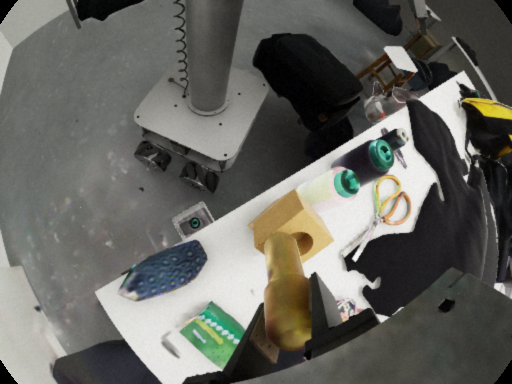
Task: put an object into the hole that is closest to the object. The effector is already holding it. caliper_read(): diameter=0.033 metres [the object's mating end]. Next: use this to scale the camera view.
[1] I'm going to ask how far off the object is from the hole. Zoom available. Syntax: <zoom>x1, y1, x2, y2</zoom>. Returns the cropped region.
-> <zoom>210, 204, 390, 384</zoom>
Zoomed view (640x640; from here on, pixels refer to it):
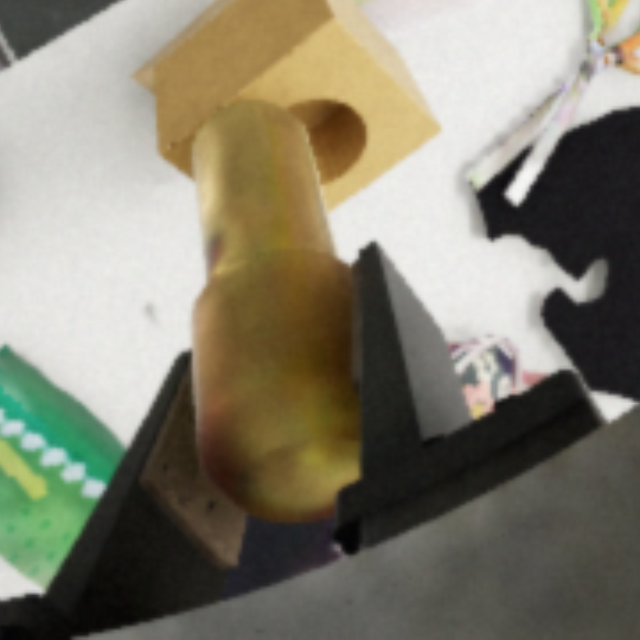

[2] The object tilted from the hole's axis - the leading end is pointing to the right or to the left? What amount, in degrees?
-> 0°

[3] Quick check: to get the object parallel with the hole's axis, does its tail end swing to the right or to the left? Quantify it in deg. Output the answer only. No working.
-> 0°

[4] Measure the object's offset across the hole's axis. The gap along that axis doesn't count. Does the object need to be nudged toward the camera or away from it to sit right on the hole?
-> Away from it

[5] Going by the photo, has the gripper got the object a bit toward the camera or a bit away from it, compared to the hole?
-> A bit toward the camera, 9.8 mm.

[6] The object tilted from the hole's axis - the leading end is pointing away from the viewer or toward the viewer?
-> away

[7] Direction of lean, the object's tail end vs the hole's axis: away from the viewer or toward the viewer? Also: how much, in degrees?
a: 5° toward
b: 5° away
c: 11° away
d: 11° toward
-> d
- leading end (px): (250, 148)
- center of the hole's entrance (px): (311, 145)
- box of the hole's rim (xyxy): [253, 99, 367, 188]
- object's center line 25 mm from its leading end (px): (258, 196)
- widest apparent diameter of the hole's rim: 116 px
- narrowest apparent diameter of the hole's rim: 85 px
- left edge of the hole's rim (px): (255, 161)
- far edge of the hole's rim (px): (320, 185)
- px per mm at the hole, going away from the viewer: 2.5
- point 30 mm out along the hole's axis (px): (332, 215)
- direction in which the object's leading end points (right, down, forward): [0.02, -0.25, 0.97]
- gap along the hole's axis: 5.5 mm
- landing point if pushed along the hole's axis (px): (247, 137)
